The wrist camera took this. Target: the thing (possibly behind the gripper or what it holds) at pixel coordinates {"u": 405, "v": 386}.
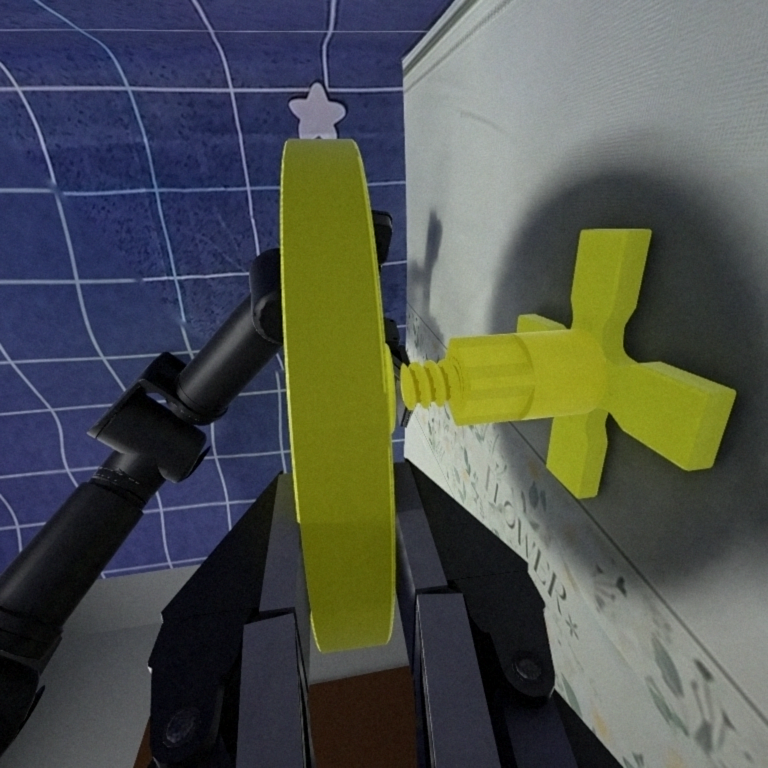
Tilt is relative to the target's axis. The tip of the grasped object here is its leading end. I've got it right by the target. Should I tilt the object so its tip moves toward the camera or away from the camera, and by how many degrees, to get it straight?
Tip away from the camera, 1.7°
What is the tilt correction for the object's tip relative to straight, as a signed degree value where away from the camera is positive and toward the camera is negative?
+1.7°
